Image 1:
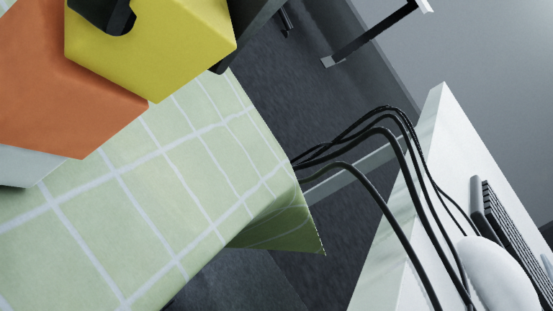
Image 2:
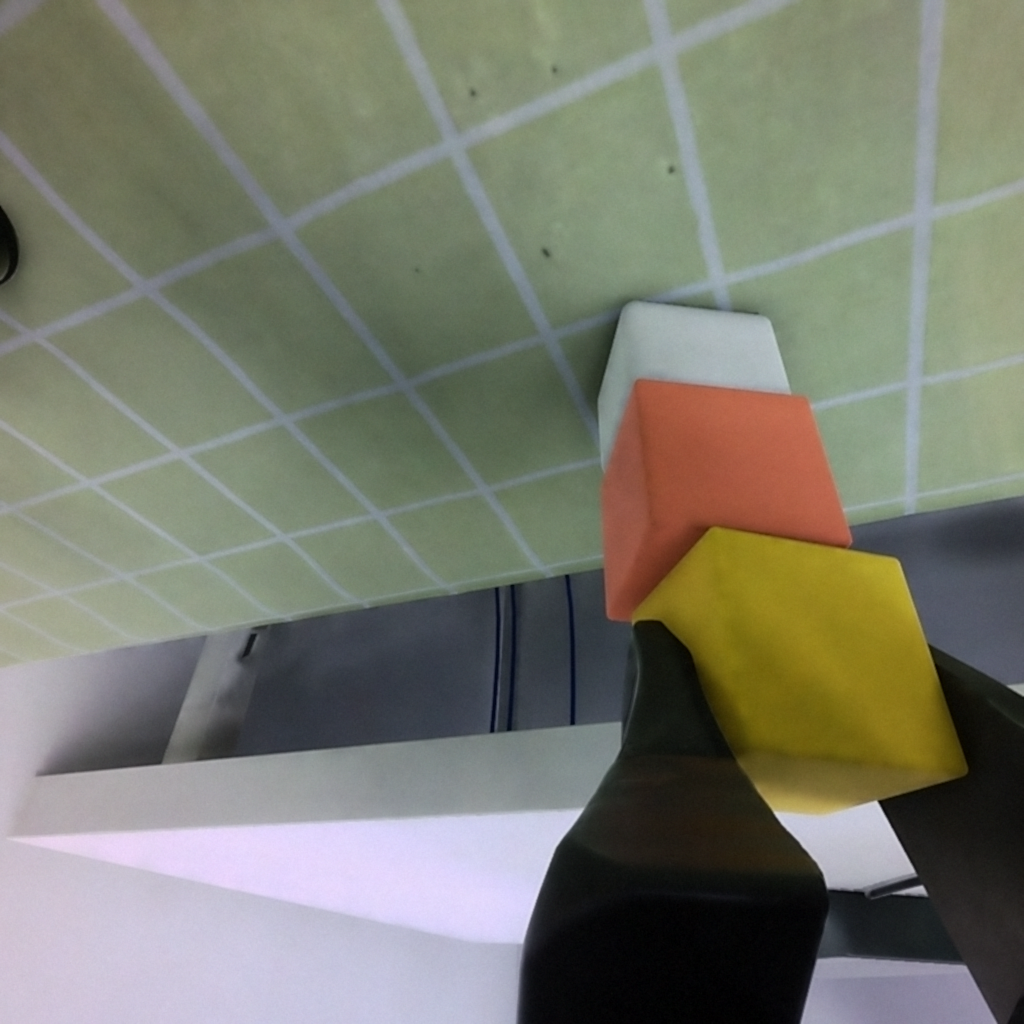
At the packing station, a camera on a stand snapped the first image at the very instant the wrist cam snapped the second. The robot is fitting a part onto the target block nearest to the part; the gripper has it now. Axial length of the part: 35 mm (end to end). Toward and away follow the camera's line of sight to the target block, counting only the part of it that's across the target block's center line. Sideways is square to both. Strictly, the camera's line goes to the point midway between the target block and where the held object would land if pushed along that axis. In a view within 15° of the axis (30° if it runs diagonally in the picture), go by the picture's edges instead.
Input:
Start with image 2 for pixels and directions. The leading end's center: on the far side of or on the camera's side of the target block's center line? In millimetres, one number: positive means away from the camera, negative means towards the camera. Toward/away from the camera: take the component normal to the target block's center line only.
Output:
-0.4
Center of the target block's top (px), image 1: [96, 46]

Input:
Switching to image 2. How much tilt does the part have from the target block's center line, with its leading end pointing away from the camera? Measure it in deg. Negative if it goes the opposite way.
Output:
-3

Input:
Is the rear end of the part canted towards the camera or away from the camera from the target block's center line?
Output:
Away
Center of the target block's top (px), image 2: [718, 586]
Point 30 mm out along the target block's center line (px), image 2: [743, 749]
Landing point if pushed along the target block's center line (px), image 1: [108, 45]

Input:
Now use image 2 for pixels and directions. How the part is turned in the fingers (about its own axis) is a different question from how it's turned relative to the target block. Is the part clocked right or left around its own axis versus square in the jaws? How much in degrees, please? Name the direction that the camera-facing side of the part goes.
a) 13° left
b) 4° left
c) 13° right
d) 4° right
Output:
c

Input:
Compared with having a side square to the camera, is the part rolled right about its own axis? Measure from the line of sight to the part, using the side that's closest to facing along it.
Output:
Yes

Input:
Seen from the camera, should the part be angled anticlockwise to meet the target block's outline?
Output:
Yes

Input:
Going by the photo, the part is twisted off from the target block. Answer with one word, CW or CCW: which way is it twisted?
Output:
CW
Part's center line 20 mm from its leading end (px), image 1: [155, 7]
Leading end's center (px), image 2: [753, 586]
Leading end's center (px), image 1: [111, 43]
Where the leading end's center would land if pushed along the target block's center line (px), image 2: [752, 581]
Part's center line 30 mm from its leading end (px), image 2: [785, 756]
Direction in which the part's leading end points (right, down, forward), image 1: [-0.79, 0.45, 0.41]
